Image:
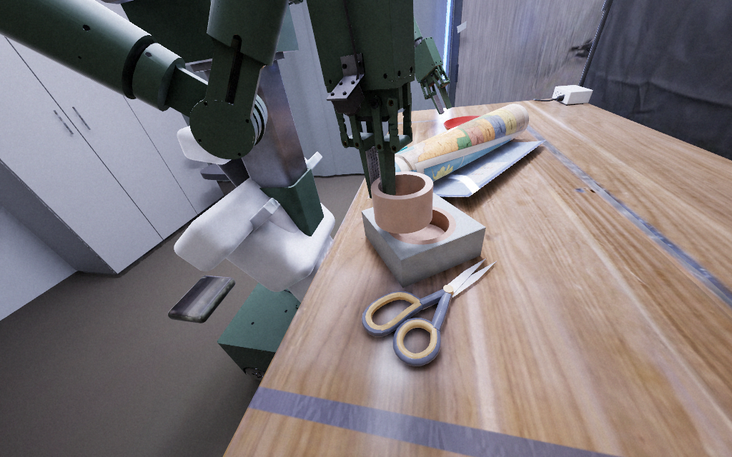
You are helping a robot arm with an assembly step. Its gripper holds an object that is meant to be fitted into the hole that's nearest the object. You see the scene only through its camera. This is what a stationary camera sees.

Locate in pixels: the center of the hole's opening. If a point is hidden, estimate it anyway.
(420, 222)

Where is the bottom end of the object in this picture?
(402, 216)

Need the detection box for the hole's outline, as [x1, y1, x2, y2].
[392, 208, 449, 240]

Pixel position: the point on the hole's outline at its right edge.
(449, 221)

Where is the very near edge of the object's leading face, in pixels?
(402, 234)

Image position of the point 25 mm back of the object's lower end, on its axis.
(402, 201)

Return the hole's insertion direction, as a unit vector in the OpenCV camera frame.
[0.13, 0.81, 0.58]

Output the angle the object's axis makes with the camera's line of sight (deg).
56

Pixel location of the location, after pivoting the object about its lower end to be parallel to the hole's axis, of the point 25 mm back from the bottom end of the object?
(402, 201)

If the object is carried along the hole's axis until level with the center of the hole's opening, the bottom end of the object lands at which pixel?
(403, 228)

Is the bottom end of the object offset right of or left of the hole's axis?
left

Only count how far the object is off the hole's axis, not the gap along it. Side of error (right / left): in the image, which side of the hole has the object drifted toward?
Left

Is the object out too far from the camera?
No

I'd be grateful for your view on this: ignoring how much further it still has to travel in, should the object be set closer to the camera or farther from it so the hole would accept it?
farther
